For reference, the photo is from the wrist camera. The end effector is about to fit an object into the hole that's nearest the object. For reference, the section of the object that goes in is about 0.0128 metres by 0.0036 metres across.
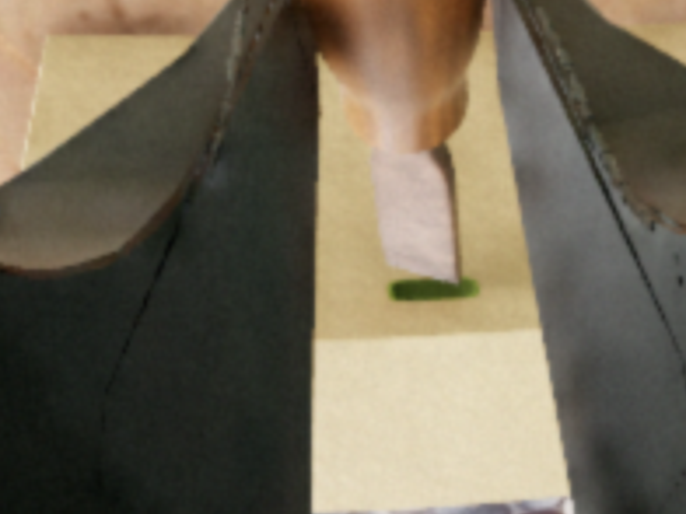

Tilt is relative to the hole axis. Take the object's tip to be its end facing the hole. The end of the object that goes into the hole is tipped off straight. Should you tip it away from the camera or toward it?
toward
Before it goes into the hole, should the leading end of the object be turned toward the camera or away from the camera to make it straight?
toward
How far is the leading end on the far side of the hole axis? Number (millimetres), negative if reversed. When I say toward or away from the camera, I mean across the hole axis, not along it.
-0.5
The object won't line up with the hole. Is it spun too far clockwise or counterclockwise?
It's spun 24° too far clockwise.
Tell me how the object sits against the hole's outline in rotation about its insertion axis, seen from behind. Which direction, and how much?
Clockwise, 24 degrees
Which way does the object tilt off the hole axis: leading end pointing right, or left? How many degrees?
3° right
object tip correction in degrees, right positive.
-3
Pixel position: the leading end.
[424, 273]
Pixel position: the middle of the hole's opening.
[433, 289]
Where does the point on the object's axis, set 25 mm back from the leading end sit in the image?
[419, 224]
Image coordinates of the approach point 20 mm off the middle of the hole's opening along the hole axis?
[439, 207]
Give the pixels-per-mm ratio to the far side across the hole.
4.2
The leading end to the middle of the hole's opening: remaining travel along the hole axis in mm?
4.4 mm
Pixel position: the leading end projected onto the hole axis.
[434, 272]
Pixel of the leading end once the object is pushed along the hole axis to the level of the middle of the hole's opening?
[422, 290]
